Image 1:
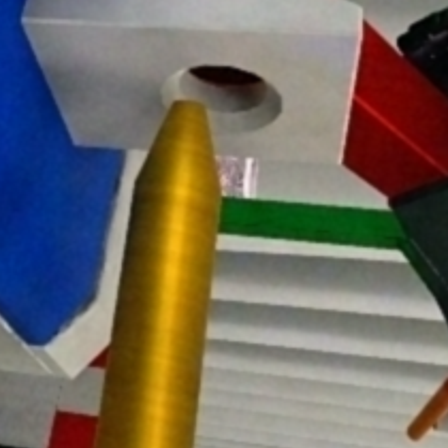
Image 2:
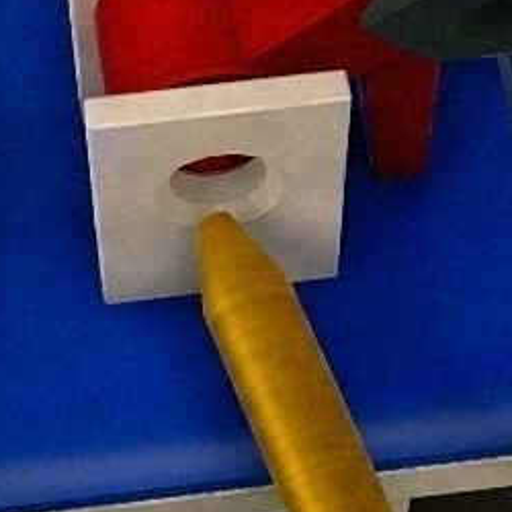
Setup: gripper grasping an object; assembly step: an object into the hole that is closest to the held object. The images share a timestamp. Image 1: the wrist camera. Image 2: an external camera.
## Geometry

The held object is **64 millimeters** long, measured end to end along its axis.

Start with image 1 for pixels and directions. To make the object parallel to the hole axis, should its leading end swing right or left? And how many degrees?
2° right
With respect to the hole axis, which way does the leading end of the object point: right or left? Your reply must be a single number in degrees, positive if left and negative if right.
+2
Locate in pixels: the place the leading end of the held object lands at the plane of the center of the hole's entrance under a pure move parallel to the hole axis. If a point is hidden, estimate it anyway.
(191, 93)
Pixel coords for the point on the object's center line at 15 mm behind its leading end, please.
(167, 265)
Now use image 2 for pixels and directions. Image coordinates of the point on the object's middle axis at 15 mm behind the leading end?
(276, 365)
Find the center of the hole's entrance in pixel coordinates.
(220, 189)
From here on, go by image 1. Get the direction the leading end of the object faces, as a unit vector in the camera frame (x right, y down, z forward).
[0.14, -0.93, 0.33]
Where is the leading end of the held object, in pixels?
(188, 105)
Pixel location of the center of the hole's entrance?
(222, 100)
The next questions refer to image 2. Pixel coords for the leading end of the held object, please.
(214, 222)
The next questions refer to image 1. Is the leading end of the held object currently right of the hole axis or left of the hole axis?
Left
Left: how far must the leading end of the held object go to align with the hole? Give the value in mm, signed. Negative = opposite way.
-3.0
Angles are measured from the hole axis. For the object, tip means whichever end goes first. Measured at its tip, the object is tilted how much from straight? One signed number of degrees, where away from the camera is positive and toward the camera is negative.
-13°
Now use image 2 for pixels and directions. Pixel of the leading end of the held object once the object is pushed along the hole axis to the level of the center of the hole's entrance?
(211, 208)
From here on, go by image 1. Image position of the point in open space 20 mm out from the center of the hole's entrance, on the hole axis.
(190, 304)
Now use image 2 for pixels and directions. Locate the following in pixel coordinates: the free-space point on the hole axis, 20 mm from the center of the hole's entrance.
(252, 395)
